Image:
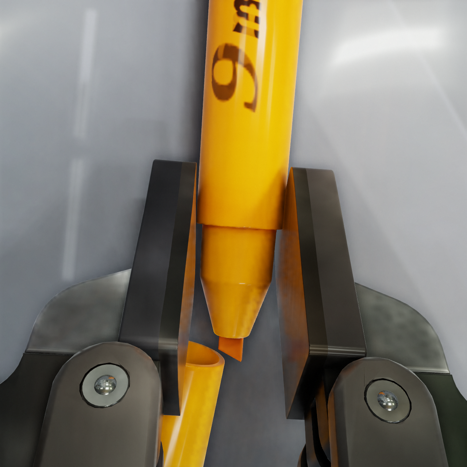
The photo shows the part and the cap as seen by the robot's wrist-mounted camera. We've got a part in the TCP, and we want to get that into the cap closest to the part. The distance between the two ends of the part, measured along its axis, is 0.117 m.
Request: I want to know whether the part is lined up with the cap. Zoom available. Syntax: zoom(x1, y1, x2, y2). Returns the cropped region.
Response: zoom(130, 237, 360, 467)
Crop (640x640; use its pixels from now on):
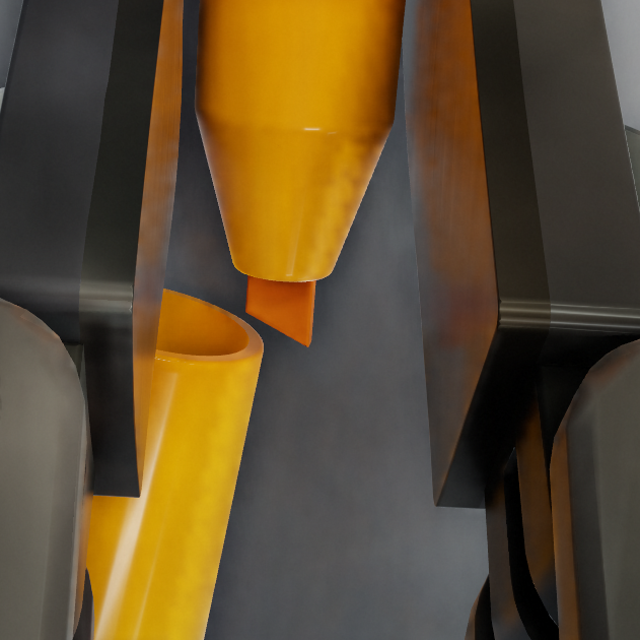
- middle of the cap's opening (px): (157, 318)
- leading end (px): (285, 341)
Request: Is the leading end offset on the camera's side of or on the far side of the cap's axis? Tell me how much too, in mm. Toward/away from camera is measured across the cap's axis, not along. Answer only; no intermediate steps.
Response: camera's side, 2.5 mm
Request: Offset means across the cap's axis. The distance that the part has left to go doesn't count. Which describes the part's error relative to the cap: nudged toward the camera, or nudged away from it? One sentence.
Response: It's nudged toward the camera.
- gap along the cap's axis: 1.5 mm
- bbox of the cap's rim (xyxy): [64, 283, 249, 356]
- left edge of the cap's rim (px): (64, 294)
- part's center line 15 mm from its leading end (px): (301, 128)
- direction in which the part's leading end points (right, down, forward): [-0.07, 1.00, 0.05]
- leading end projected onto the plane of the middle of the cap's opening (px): (280, 361)
